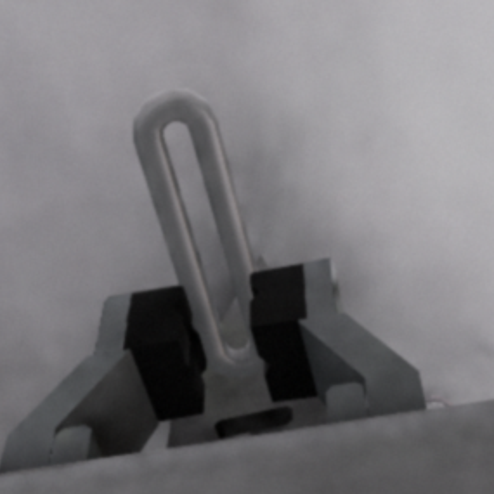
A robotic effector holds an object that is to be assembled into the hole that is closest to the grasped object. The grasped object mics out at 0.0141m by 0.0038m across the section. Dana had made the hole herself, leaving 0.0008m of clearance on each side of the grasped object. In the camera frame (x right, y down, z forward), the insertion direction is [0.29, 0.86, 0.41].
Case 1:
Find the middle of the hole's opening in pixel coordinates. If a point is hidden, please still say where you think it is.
(252, 422)

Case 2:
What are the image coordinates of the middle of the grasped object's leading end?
(246, 372)

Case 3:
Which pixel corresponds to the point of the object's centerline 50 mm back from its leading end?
(180, 146)

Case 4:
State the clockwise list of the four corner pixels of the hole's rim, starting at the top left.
(214, 421), (292, 404), (292, 423), (212, 440)

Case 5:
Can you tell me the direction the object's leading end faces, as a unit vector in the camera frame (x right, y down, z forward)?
[0.22, 0.84, 0.49]

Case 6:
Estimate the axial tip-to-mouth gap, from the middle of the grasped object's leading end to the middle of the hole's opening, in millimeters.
8 mm

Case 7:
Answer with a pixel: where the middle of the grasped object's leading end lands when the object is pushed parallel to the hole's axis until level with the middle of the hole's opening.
(258, 404)

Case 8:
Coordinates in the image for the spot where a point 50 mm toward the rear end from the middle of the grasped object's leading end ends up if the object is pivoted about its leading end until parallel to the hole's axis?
(161, 141)

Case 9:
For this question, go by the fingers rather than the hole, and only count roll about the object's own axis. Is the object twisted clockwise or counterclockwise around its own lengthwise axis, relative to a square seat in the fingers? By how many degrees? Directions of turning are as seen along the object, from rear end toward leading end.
Counterclockwise, 10°

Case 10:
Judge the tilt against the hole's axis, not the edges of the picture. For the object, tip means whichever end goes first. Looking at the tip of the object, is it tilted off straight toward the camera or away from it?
Away

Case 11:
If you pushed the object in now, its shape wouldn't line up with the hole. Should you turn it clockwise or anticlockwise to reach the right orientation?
Turn it clockwise.

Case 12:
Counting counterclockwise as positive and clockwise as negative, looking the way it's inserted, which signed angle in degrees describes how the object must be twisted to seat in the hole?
-10°

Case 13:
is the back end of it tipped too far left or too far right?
right

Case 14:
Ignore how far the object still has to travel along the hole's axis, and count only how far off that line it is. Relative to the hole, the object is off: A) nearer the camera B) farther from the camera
B

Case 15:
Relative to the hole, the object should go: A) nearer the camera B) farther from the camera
A
